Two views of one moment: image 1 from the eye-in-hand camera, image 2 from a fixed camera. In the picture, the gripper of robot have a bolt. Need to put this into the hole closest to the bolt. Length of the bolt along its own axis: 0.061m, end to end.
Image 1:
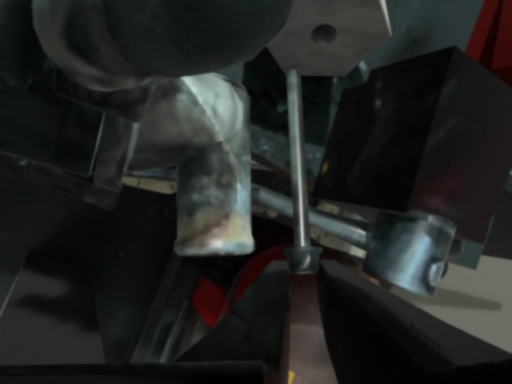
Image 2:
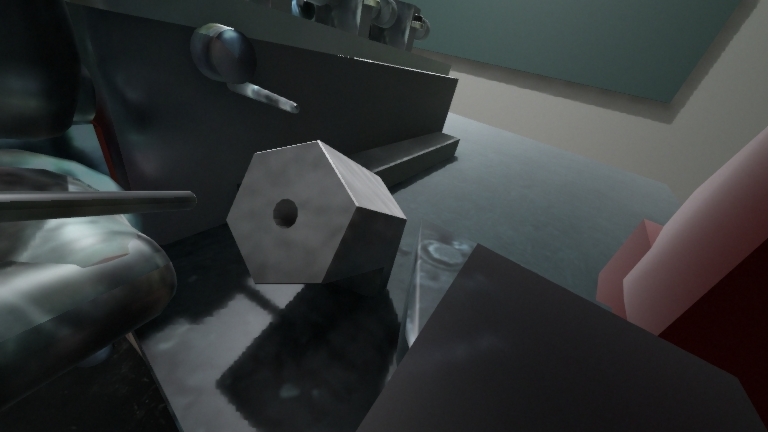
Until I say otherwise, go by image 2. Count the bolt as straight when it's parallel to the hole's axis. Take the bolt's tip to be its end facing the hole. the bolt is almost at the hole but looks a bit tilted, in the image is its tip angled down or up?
its tip is angled up.

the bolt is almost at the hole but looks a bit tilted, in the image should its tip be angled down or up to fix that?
its tip should be angled down.

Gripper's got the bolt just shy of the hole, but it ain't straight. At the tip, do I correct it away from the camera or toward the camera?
Toward

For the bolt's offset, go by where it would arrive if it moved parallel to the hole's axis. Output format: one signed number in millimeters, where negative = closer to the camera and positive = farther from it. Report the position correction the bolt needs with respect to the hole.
-11.2

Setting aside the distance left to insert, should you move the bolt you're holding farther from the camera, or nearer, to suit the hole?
Nearer

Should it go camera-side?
Yes.
